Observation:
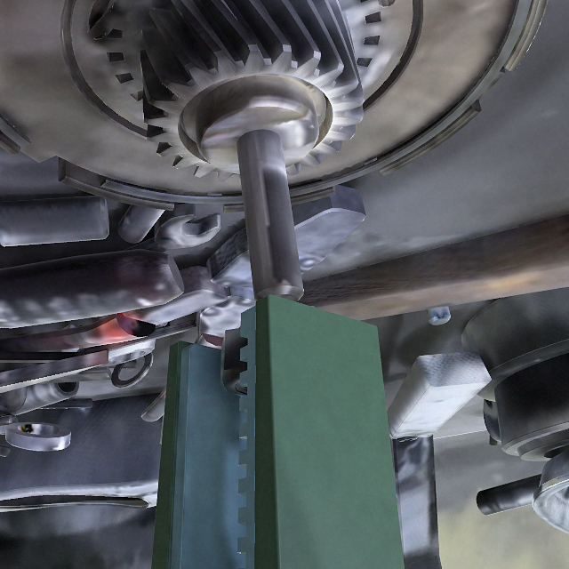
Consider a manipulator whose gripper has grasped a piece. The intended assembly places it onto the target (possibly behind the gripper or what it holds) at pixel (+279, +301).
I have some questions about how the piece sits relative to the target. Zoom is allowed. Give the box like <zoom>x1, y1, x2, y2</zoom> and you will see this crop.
<zoom>190, 280, 340, 430</zoom>
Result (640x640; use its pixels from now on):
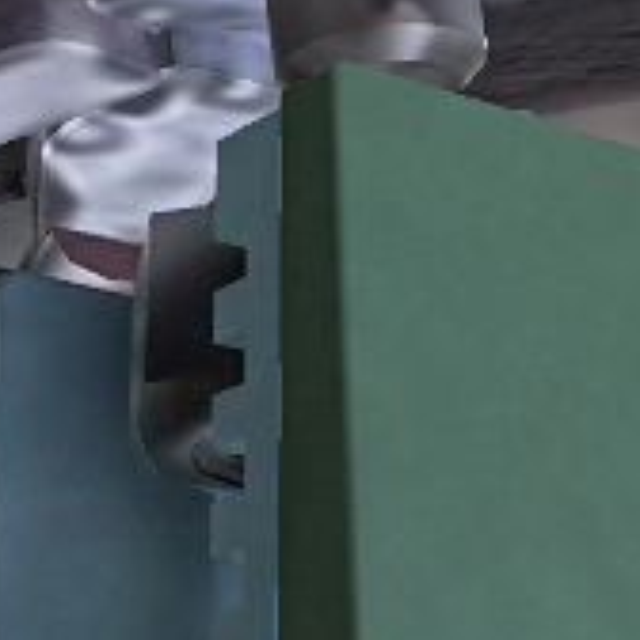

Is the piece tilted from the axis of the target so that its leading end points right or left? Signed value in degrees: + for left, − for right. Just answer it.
-6.9

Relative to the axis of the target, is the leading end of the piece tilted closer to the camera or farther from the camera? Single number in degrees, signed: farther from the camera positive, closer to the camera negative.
1.8

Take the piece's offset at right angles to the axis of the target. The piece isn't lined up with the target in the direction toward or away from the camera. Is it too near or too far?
Too far

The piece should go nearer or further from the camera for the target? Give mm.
Nearer, 1.4 mm.
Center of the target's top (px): (382, 91)
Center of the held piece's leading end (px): (342, 263)
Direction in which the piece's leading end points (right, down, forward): [0.00, -0.91, 0.42]
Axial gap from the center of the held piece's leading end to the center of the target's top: 6.9 mm
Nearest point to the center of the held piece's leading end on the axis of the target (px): (403, 245)
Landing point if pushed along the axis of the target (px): (323, 111)
